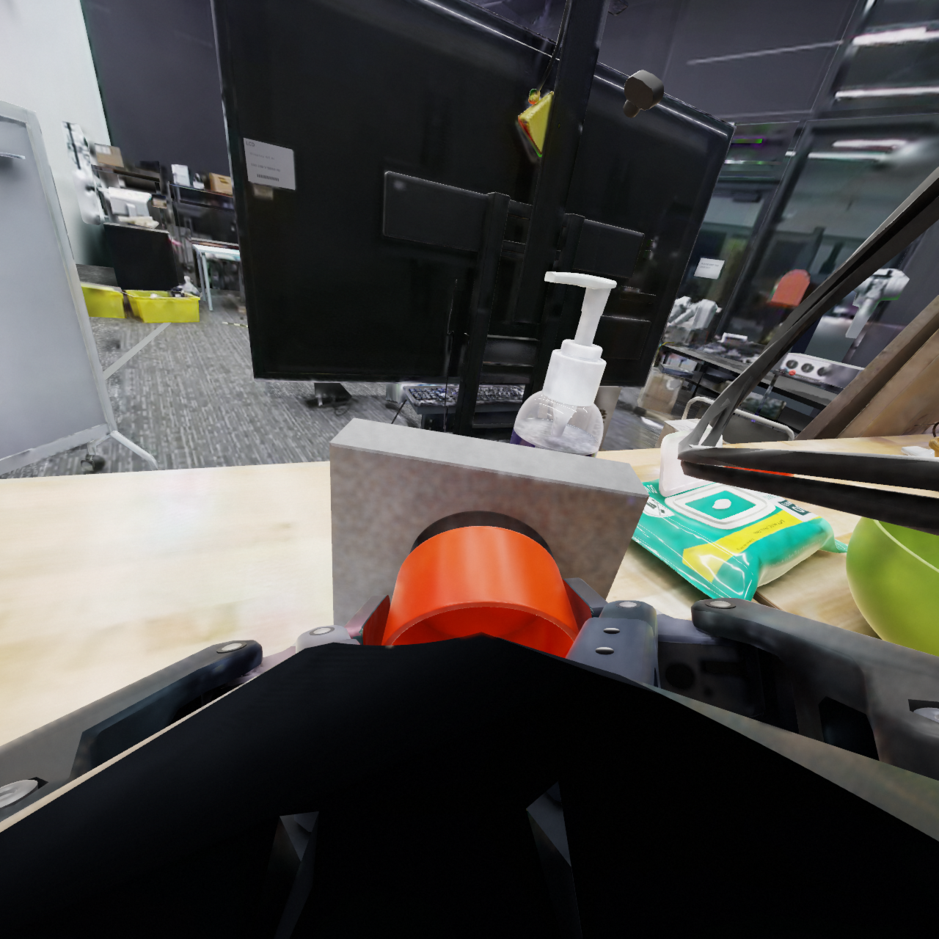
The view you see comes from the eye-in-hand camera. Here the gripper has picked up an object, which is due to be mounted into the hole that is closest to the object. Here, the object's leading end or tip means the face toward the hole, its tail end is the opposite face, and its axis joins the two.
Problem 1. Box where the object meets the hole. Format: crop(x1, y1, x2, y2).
crop(340, 380, 630, 670)
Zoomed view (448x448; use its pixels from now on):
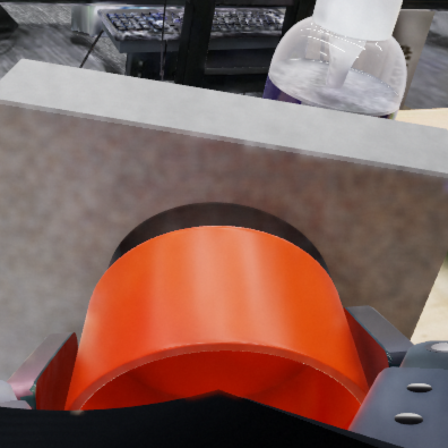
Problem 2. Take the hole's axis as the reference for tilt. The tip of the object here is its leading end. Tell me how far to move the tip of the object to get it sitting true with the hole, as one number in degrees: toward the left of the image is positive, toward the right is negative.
-5°
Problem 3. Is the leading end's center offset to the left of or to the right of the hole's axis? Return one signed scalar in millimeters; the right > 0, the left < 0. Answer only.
-0.6
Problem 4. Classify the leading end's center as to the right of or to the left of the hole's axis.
Left
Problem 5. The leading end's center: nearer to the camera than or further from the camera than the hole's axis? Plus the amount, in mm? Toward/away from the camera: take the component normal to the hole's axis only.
Nearer, 9.4 mm
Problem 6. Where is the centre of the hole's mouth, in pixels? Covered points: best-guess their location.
(217, 297)
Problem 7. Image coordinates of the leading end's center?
(214, 316)
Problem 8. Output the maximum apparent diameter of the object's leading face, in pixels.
246 px
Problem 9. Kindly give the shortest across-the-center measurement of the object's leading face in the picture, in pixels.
171 px
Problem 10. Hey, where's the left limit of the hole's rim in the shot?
(105, 287)
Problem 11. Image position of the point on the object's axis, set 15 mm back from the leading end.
(216, 369)
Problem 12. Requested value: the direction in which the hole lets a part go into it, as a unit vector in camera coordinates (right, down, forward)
[0.08, -0.46, 0.89]
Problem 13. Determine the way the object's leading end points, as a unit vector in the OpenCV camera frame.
[-0.01, -0.53, 0.85]
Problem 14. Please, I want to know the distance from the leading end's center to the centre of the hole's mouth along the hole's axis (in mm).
17.2 mm
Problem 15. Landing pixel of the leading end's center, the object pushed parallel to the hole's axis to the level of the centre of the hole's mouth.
(217, 270)
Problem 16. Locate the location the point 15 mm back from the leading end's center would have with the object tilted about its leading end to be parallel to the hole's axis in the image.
(210, 365)
